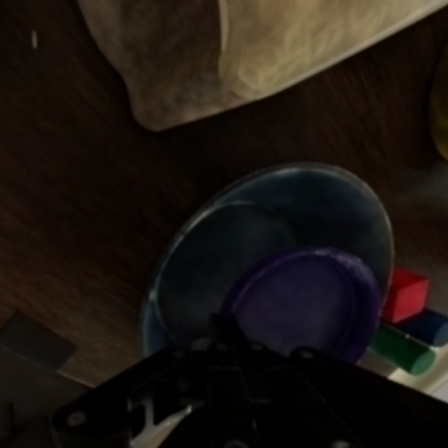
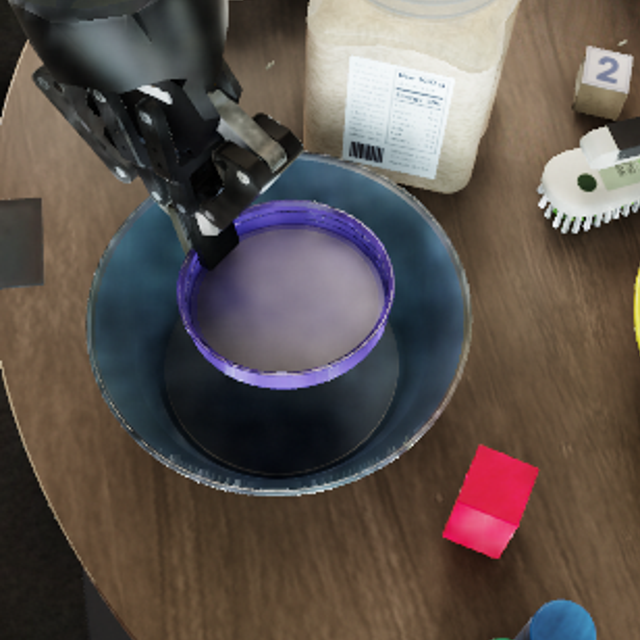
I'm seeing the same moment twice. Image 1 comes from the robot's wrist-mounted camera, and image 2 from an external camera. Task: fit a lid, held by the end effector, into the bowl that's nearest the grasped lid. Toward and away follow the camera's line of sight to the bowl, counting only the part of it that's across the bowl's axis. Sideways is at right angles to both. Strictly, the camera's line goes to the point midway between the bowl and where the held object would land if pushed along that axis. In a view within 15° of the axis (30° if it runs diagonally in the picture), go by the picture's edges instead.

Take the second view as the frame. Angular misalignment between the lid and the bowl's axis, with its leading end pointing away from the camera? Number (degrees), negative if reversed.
-7

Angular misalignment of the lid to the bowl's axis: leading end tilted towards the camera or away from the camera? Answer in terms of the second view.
towards

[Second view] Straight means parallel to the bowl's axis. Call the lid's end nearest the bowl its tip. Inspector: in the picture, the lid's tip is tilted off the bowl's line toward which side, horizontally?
Right

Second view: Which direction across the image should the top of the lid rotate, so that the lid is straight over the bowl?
Right
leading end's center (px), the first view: (287, 322)
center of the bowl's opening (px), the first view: (275, 318)
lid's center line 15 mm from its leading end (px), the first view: (301, 333)
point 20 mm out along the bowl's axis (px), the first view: (296, 334)
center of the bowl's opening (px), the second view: (283, 312)
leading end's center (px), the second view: (289, 303)
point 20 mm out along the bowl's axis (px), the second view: (283, 292)
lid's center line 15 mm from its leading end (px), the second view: (287, 284)
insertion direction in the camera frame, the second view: [-0.18, 0.45, 0.87]
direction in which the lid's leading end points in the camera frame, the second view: [-0.10, 0.56, 0.82]
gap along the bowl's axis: 9.1 mm
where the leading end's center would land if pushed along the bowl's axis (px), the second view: (289, 311)
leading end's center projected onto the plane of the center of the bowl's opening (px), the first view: (278, 315)

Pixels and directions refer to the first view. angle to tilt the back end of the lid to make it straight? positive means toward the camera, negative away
-8°

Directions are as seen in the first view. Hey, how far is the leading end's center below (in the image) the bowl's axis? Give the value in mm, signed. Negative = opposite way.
-2.6

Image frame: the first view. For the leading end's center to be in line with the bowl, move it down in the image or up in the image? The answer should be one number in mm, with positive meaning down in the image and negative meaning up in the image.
2.6
